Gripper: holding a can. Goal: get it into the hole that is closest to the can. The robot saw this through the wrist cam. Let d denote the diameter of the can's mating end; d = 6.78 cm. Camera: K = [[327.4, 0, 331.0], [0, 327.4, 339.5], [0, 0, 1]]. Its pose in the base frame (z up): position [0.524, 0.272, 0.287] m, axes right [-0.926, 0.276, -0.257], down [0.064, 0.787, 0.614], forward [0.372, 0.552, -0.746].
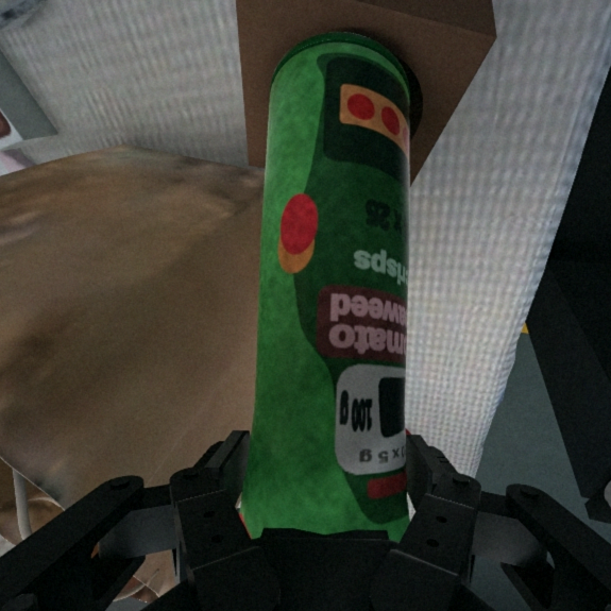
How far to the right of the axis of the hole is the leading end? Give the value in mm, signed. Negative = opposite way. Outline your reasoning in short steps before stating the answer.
Leading end at [339, 102], hole at [355, 117]
Gap along the axis ≈ 5.6 mm
Pushed straight in, it lands at [340, 93]
Its miss has a component of 16.0 px left
Scale that way ≈ 1.94 px/mm
Offset = 16.0 / 1.94 = 8.2 mm
So: -8.2
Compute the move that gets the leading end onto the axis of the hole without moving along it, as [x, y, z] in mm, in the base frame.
[-3.1, 11.8, -8.8]
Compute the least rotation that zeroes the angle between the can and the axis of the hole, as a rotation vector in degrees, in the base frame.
[7, -2, 2]
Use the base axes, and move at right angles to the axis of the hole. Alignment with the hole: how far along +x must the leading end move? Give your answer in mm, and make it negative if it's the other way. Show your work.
Move right ≈ 8.3 mm, along [-0.93, 0.29, -0.22]
Move to the far side ≈ 12.6 mm, along [0.36, 0.75, -0.56]
x: 8.3 × -0.93 + 12.6 × 0.36 = -3.2 mm
So: -3.2
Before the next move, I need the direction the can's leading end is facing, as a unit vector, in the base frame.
[-0.05, -0.69, -0.72]
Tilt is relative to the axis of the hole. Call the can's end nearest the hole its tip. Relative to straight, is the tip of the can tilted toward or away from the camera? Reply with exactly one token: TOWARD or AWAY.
TOWARD
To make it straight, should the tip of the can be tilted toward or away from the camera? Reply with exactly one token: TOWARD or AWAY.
AWAY
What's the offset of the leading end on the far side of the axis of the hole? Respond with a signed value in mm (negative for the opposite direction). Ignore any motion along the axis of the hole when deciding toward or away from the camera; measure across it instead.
-12.6
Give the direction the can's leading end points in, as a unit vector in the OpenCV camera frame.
[0.04, -0.99, 0.14]
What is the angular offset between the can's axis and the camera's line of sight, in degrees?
46
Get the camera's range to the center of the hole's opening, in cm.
21.2 cm
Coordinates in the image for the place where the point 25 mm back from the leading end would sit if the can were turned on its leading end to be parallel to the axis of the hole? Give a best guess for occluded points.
[337, 142]
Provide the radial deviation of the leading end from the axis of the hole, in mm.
15.1
